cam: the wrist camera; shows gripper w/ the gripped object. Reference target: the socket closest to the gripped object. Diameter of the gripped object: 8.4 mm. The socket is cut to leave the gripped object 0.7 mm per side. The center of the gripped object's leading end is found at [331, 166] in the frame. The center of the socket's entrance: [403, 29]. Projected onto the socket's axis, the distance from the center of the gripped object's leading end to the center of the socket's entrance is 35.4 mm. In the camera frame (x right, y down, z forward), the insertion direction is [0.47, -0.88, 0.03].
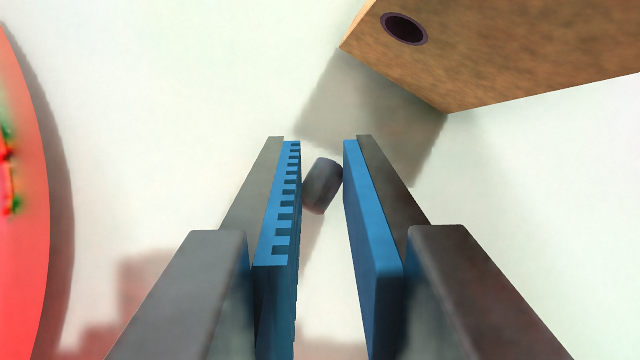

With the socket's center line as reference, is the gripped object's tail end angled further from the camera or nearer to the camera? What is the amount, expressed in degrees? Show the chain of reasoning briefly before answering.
If it were straight, the gripped object would be seen about 86° from end-on
It's seen about 64° from end-on
Its tail end leans 86 - 64 = 22° nearer to the camera, so its leading end points further from the camera
=> Nearer, 22 degrees
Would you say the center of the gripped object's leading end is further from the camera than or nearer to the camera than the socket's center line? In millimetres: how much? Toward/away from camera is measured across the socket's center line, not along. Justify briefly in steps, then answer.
Leading end at [331, 166], socket at [403, 29]
Gap along the axis ≈ 35.4 mm
Pushed straight in, it lands at [398, 40]
Its miss has a component of 12.2 px further from the camera
Scale that way ≈ 1.98 px/mm
Offset = 12.2 / 1.98 = 6.2 mm
=> Further, 6.2 mm
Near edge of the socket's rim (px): [408, 19]
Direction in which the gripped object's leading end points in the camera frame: [0.46, -0.80, 0.39]
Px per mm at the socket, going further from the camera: 2.1
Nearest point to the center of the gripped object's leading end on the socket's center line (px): [332, 164]
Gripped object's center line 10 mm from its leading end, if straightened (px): [312, 202]
